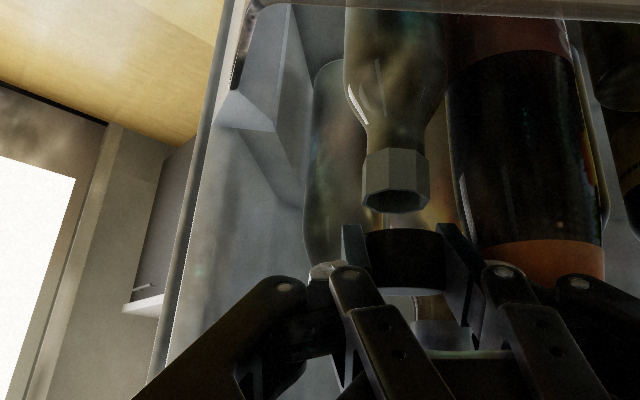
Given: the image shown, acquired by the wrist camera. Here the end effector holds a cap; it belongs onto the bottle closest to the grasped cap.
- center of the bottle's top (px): [394, 202]
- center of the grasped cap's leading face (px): [401, 237]
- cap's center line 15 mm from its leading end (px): [402, 278]
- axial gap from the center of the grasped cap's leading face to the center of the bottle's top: 0.0123 m
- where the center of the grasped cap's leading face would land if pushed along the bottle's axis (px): [401, 207]
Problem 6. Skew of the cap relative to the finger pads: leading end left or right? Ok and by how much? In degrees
2° right
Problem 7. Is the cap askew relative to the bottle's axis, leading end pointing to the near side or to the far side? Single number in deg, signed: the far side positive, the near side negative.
-6
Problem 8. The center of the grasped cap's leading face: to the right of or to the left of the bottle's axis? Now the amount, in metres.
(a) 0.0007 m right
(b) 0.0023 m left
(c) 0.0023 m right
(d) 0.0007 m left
c
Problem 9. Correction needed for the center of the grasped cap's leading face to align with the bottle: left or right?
left
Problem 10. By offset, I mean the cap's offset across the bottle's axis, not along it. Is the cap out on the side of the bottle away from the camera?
Yes
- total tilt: 6°
